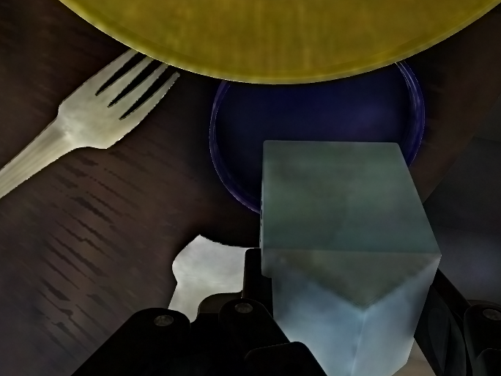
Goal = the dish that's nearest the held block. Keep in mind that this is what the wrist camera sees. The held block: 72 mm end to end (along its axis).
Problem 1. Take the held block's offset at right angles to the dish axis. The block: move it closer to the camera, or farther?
Closer
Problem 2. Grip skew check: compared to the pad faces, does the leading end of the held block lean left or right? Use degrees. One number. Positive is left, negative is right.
-2
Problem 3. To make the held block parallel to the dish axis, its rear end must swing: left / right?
right
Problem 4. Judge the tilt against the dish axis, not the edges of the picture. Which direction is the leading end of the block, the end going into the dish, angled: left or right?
right
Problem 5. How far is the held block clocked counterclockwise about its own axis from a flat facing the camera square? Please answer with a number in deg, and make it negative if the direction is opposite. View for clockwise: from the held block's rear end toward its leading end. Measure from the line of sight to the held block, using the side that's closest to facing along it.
-11
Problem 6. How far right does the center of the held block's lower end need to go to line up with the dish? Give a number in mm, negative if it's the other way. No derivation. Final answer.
4.5
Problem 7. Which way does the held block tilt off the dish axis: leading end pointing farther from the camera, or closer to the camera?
closer
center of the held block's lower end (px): (323, 195)
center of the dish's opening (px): (317, 137)
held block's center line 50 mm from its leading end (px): (335, 299)
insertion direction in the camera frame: [-0.05, -0.52, 0.85]
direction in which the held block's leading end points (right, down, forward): [0.04, -0.58, 0.81]
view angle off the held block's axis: 39°
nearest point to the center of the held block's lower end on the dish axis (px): (329, 174)
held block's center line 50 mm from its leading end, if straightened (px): (352, 291)
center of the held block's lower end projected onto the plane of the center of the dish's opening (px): (311, 156)
